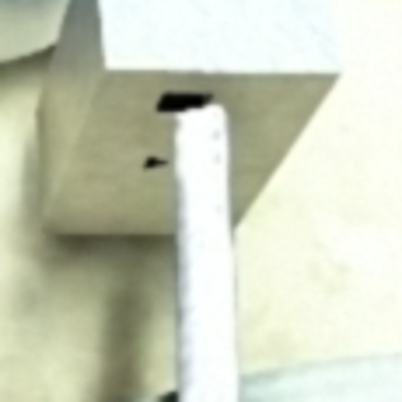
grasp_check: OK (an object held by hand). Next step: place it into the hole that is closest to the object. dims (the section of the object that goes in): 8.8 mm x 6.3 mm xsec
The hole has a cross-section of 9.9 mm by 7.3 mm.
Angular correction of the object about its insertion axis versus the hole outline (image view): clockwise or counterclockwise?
clockwise
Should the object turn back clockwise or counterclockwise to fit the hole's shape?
clockwise
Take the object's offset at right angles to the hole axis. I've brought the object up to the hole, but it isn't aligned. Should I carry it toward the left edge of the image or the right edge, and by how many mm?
The left edge, 3.0 mm
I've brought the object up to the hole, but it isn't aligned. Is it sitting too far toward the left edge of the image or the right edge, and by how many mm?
The right edge, 3.0 mm
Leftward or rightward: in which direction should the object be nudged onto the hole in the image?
Leftward
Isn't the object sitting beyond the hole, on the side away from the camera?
No
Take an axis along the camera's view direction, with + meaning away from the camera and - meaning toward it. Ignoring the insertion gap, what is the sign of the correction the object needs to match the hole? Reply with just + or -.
+
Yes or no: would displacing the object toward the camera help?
No
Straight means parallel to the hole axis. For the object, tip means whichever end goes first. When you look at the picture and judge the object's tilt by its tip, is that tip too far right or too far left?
The tip is too far right.
